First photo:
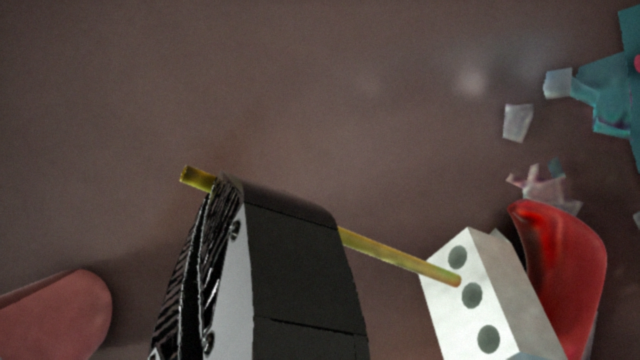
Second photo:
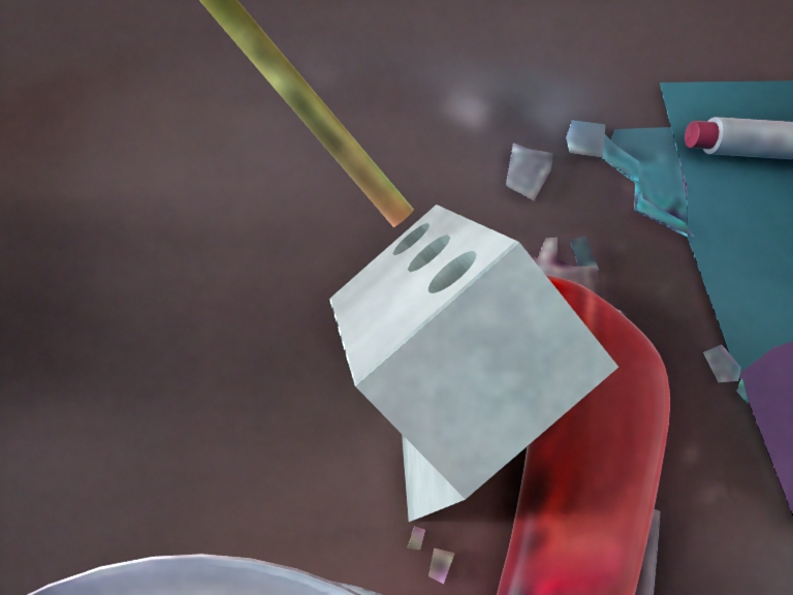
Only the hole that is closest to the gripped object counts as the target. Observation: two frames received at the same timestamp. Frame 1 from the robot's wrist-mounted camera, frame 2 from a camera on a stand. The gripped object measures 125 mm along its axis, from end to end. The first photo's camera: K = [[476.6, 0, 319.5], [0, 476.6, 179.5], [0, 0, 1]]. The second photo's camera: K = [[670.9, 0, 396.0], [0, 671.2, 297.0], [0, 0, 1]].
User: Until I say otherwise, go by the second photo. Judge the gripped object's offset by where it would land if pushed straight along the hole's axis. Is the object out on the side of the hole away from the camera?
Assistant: Yes
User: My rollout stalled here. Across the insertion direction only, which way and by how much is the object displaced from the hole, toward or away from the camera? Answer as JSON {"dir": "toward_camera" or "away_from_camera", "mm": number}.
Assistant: {"dir": "away_from_camera", "mm": 4.6}
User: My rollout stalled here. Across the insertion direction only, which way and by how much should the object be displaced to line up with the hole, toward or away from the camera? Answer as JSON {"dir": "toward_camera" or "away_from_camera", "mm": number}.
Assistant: {"dir": "toward_camera", "mm": 4.6}
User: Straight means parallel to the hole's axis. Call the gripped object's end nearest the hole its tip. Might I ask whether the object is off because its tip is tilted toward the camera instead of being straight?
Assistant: Yes
